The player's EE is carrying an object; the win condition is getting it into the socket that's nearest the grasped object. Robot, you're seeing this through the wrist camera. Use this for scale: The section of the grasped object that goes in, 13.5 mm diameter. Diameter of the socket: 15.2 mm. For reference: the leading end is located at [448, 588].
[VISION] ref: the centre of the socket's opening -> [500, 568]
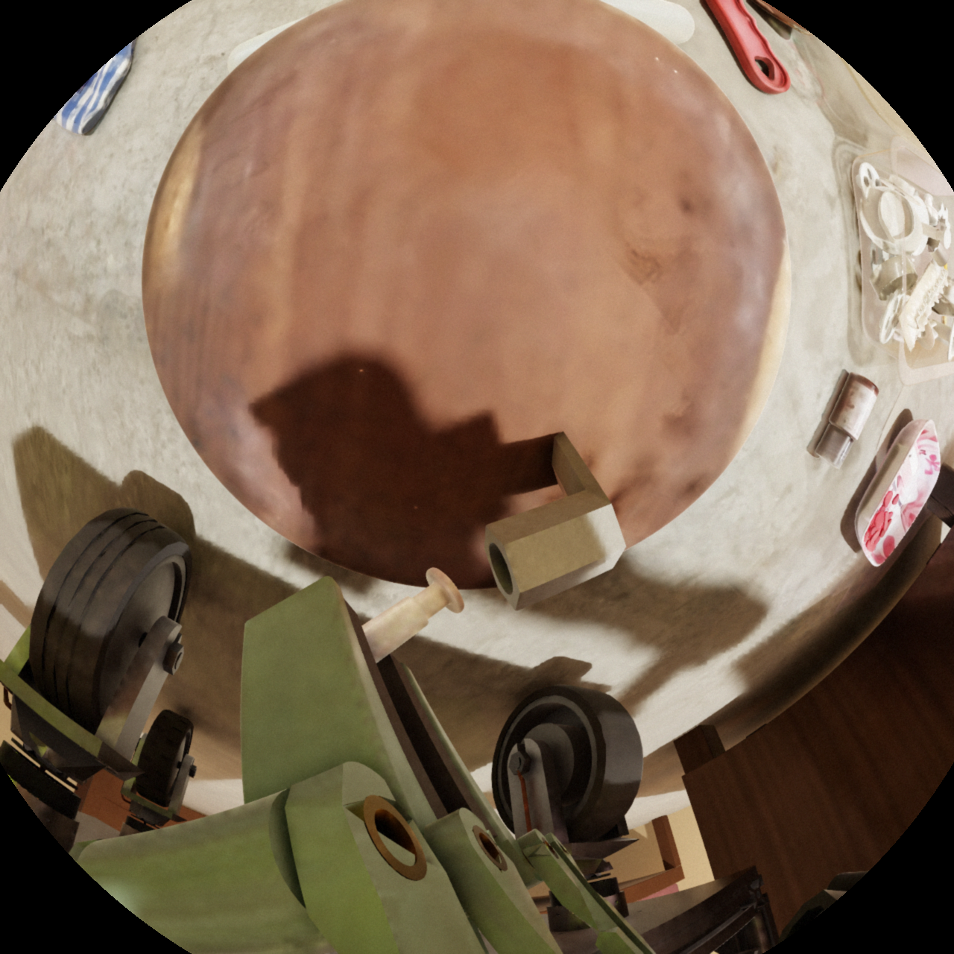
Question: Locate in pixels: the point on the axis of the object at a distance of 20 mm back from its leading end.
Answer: [384, 633]

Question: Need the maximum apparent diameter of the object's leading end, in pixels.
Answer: 53 px

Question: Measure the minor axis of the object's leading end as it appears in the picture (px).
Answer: 18 px

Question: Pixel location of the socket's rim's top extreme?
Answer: [490, 542]

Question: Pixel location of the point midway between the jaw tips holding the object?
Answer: [337, 661]

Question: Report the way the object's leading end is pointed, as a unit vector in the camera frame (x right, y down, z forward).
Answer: [0.72, -0.44, 0.53]

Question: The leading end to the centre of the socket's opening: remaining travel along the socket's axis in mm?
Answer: 15 mm

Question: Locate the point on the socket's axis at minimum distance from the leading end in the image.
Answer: [447, 587]

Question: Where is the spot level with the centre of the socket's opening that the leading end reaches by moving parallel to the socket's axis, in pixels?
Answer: [502, 568]

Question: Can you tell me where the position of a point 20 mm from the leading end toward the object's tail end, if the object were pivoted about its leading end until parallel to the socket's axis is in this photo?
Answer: [373, 612]

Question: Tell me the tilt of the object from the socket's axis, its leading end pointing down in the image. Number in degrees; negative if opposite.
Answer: -16

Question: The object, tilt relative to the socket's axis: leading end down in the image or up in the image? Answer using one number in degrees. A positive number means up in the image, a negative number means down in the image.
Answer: +16

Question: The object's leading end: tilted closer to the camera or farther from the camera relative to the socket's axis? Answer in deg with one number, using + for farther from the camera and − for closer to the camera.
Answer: +14

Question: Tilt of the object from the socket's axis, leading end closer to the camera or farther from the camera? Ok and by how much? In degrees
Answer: farther, 14 deg

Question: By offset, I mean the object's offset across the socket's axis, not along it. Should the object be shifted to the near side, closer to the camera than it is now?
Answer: No

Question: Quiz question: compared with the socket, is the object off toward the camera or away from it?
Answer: Toward it
